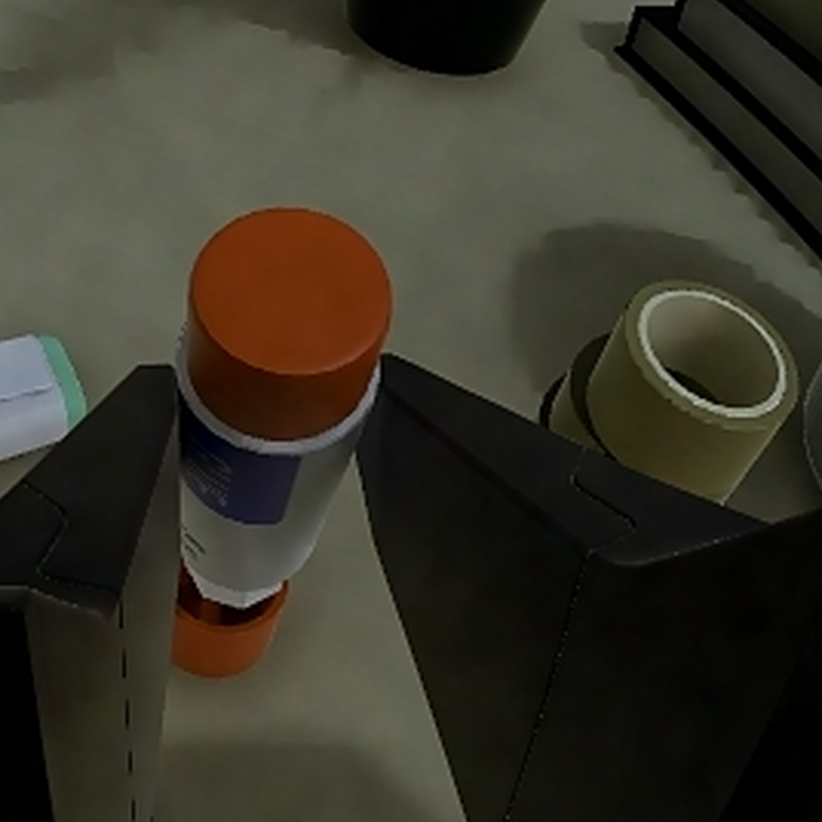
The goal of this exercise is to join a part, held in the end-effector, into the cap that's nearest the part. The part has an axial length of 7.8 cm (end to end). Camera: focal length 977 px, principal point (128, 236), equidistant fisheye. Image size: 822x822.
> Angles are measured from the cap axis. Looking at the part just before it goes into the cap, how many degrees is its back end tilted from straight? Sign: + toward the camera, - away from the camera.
+13°
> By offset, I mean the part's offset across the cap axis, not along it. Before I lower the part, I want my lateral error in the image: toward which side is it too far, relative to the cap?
The right.
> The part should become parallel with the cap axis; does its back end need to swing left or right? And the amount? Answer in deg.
1° right
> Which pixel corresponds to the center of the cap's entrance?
(223, 577)
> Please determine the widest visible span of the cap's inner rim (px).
112
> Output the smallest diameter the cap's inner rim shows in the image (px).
95
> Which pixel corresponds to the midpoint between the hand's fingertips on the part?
(252, 404)
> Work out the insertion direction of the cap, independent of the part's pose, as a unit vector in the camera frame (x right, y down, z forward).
[-0.03, 0.76, 0.65]
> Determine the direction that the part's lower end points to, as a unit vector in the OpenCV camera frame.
[0.04, 0.59, 0.80]
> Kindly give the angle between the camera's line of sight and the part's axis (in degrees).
18
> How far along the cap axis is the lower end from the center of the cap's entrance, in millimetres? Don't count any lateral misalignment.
6.4 mm
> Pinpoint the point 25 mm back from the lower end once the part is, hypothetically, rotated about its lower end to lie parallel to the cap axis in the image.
(259, 466)
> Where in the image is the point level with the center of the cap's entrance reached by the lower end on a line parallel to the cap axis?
(233, 577)
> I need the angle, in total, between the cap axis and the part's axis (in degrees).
13
